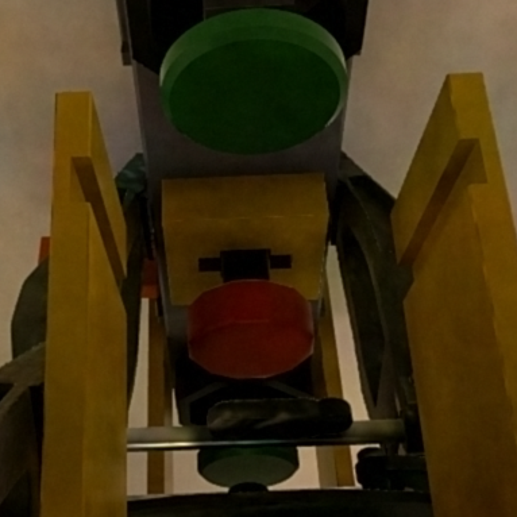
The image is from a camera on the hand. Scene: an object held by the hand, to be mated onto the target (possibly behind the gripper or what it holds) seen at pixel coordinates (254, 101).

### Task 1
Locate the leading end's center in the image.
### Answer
(262, 160)

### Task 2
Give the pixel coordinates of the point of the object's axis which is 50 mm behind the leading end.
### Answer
(288, 489)

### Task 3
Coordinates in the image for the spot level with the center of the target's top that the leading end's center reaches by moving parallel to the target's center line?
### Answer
(257, 102)

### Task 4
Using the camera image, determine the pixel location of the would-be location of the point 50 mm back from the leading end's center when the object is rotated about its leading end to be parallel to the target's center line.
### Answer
(290, 469)

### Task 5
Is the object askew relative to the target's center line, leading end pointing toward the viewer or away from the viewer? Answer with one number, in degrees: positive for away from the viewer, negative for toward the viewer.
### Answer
-13

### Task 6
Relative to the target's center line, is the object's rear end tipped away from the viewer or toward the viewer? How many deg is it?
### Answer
away, 13 deg

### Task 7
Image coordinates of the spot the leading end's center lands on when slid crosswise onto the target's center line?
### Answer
(259, 159)
